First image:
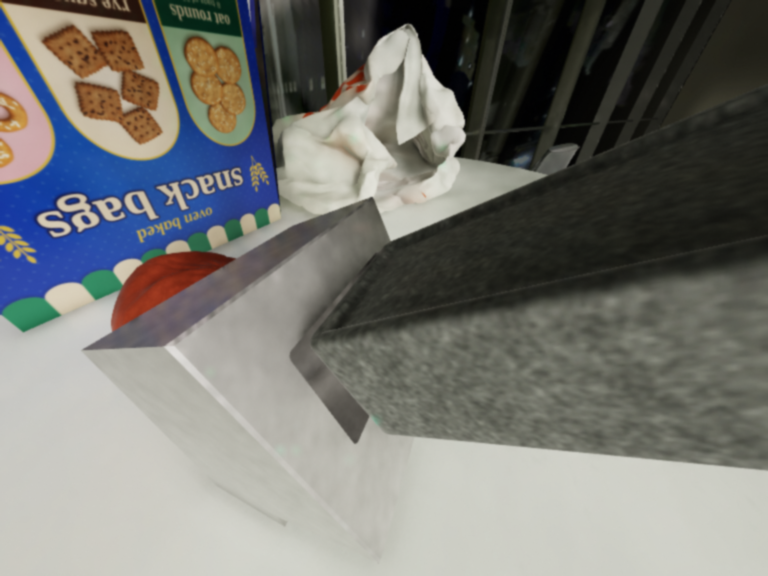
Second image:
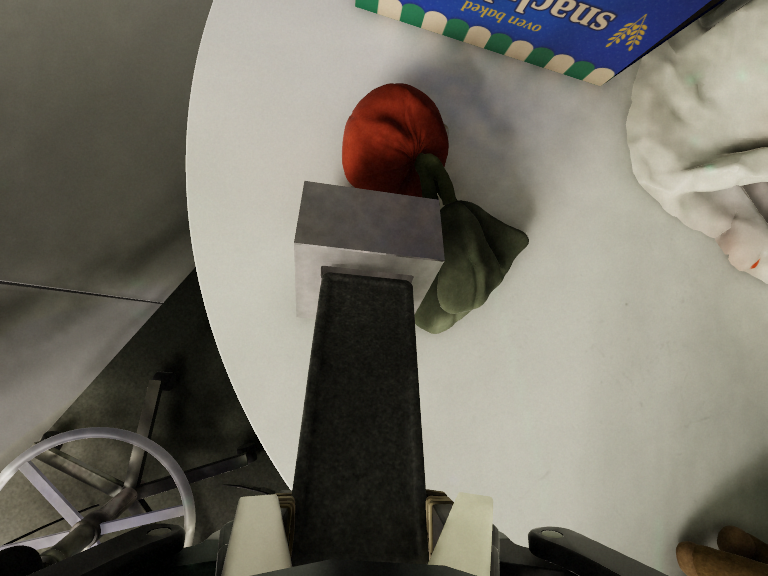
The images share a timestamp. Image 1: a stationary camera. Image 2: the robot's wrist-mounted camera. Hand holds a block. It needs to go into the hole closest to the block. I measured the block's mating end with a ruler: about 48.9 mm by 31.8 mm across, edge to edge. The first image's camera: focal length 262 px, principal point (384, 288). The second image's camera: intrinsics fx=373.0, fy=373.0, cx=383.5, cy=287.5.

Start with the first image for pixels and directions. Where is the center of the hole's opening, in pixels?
(368, 333)
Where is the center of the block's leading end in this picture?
(381, 324)
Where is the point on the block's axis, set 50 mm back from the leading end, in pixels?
(593, 282)
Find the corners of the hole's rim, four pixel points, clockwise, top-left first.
(378, 248), (410, 322), (355, 448), (287, 355)
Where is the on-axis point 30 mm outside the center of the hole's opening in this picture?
(467, 328)
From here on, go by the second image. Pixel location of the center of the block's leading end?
(365, 293)
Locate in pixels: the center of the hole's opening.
(364, 286)
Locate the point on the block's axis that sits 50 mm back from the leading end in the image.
(362, 375)
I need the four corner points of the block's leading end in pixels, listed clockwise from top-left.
(325, 270), (410, 279), (399, 312), (323, 305)
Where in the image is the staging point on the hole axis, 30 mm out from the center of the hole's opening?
(362, 334)
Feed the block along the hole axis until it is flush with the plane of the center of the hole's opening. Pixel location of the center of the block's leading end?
(365, 283)
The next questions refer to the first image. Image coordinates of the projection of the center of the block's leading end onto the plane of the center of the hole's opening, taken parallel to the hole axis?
(364, 325)
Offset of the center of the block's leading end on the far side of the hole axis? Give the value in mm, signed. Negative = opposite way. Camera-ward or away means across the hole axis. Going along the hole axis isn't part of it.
-2.1
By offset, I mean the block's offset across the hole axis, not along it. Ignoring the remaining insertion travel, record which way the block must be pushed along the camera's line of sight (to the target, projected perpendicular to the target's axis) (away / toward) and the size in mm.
Away, 2.1 mm
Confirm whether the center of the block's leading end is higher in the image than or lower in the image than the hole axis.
higher
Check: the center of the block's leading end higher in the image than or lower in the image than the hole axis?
higher
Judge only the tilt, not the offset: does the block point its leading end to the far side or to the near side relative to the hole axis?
far side
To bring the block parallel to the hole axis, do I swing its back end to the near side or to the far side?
far side
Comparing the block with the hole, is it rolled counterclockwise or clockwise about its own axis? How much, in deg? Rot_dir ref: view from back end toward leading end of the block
counterclockwise, 1°
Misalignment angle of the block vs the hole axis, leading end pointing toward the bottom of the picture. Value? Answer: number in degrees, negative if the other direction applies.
5
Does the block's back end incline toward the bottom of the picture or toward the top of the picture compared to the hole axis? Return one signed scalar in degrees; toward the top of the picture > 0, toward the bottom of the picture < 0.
5
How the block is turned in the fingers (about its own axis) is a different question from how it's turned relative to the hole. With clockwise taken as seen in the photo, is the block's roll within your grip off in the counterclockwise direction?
No
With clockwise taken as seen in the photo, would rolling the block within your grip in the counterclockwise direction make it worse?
No
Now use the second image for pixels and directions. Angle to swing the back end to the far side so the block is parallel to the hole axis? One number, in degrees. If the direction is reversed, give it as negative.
8
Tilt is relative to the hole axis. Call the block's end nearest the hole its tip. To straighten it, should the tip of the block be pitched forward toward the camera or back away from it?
The tip should be pitched forward toward the camera.
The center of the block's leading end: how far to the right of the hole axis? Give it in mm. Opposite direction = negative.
0.4
